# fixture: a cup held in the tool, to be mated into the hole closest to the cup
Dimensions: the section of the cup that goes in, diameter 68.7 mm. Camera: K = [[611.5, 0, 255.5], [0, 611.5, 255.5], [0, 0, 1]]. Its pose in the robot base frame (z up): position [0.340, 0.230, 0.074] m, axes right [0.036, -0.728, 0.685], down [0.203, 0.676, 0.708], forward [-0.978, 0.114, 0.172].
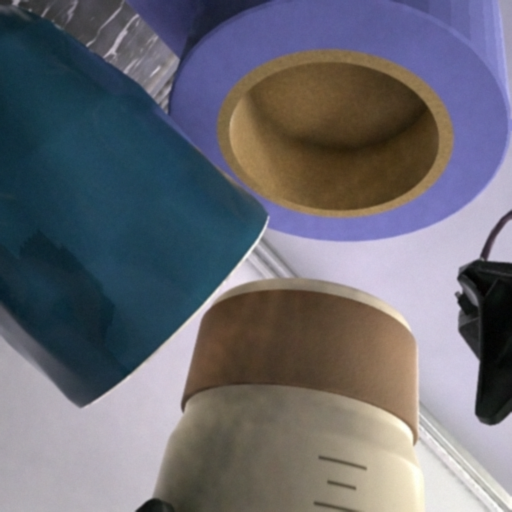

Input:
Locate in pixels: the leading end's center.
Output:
(308, 327)
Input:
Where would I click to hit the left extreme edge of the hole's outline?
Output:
(229, 136)
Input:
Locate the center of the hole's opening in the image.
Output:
(331, 146)
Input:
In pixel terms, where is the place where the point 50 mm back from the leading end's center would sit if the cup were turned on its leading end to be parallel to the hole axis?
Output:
(288, 488)
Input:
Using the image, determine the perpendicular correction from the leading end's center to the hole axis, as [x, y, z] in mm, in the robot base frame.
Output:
[15.2, -10.0, -11.4]
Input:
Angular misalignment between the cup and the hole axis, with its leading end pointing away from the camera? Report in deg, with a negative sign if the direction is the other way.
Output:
-1
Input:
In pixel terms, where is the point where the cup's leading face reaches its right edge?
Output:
(409, 340)
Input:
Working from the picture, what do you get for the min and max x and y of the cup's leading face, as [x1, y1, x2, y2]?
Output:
[209, 274, 411, 367]
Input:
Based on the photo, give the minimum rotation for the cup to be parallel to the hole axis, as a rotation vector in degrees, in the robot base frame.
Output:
[0, 1, 0]
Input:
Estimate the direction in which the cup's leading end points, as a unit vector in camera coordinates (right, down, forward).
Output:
[0.15, -0.84, 0.53]
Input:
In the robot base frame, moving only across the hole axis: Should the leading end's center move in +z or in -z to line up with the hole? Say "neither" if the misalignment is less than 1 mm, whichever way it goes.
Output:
-z
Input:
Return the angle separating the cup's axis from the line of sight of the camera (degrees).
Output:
64°
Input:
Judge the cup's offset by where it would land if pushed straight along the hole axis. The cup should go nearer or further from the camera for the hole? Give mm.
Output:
Nearer, 21.4 mm.
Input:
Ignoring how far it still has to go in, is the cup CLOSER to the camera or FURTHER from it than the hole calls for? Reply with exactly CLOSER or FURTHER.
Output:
FURTHER
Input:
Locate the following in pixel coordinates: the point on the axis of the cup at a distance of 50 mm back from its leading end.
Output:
(289, 489)
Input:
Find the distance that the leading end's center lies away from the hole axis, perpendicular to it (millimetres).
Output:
21.4 mm
